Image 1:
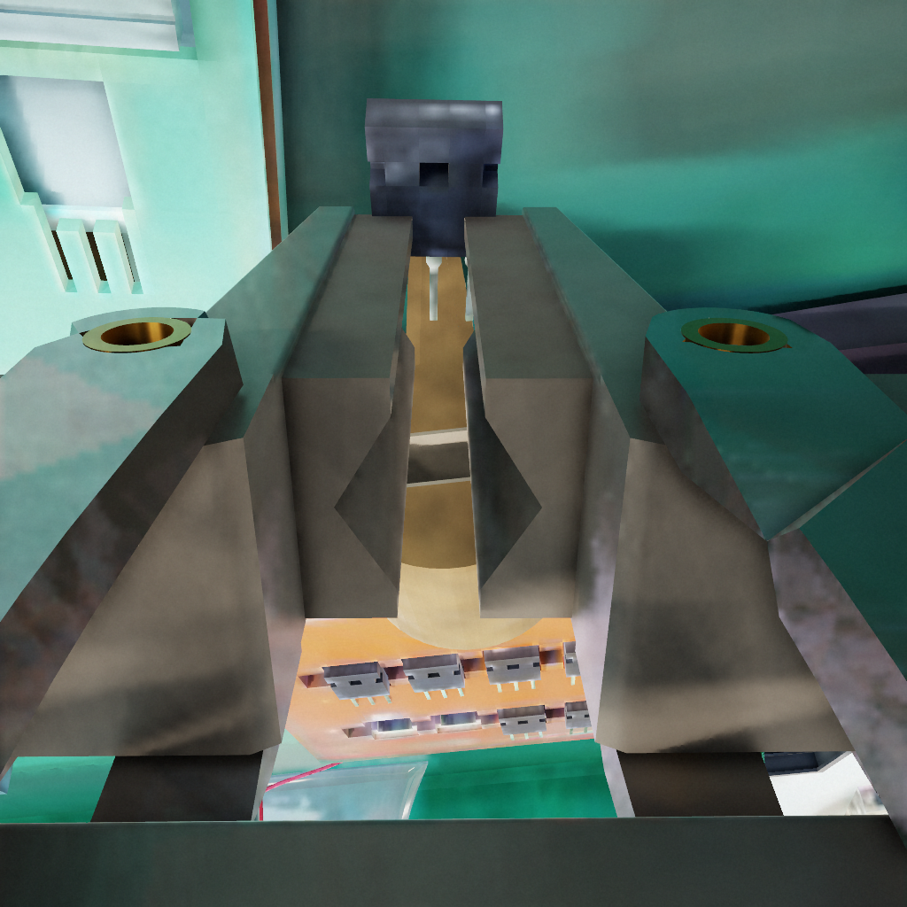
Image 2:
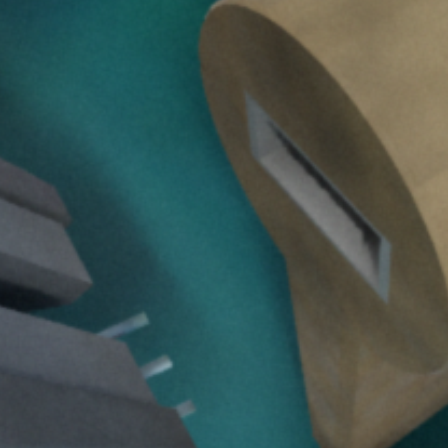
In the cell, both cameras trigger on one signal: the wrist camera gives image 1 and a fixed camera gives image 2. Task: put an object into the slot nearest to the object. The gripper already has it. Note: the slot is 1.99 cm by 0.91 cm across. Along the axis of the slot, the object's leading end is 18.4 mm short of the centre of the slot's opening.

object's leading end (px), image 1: (433, 319)
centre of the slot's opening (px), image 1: (448, 455)
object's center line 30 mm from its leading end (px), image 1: (434, 160)
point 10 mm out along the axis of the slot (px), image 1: (441, 419)
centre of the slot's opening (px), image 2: (315, 195)
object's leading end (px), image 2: (169, 360)
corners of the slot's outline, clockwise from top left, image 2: (253, 102), (380, 237), (378, 290), (259, 160)
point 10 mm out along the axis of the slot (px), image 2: (229, 249)
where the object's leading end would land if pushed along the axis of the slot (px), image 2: (315, 265)
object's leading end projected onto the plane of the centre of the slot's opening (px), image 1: (446, 391)
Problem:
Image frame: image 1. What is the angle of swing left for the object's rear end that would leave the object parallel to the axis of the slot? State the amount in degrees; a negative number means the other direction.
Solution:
6.6
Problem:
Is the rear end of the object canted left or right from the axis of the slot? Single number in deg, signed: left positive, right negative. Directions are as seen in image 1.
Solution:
-6.6
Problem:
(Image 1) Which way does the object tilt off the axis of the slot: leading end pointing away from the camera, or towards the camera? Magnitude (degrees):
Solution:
away, 3.8 degrees
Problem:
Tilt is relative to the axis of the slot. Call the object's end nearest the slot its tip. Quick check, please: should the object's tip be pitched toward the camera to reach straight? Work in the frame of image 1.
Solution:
Yes
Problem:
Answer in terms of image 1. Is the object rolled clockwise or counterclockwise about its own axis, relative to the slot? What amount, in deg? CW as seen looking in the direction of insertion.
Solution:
clockwise, 3.7 degrees
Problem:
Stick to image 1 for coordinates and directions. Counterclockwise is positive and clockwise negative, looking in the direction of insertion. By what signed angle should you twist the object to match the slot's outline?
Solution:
+3.7°
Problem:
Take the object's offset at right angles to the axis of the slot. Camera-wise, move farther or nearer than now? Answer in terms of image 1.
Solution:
Nearer
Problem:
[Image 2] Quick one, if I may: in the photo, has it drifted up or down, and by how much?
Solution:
Down, 6.0 mm
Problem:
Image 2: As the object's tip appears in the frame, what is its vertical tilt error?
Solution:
Tip tilted down
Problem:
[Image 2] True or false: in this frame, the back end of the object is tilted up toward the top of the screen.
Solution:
True
